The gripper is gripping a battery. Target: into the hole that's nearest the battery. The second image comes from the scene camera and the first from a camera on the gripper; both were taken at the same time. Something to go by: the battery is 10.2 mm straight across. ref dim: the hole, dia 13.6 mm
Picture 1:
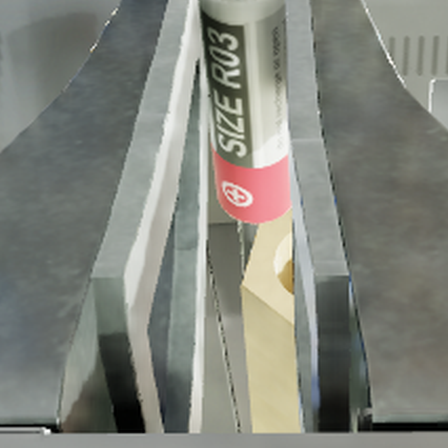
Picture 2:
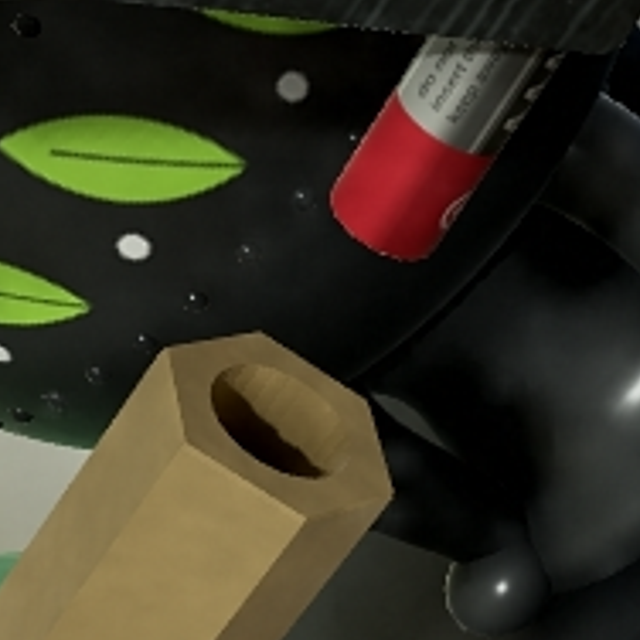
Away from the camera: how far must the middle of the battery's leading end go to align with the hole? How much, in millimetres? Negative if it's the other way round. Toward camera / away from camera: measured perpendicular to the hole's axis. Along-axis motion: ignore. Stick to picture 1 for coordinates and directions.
+0.7
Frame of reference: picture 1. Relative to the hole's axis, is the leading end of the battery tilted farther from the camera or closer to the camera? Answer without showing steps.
Farther
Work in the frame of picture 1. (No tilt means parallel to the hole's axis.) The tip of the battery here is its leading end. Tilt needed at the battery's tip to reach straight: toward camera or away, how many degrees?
Toward, 2°
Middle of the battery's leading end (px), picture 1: (257,197)
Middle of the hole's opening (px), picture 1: (325,262)
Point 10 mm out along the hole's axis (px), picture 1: (325,219)
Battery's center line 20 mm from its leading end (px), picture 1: (251,101)
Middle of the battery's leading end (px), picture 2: (373,234)
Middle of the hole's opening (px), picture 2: (281,420)
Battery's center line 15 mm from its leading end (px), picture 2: (457,105)
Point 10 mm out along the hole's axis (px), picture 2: (339,342)
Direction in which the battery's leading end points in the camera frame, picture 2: [-0.57, 0.71, 0.41]
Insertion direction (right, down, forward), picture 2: [-0.60, 0.69, 0.40]
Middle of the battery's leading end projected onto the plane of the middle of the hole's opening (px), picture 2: (282,360)
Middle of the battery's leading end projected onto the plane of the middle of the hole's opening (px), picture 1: (262,268)
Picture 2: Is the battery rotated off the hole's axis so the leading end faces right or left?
Right
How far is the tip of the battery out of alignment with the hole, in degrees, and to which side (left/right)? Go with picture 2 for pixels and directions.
2 degrees, right
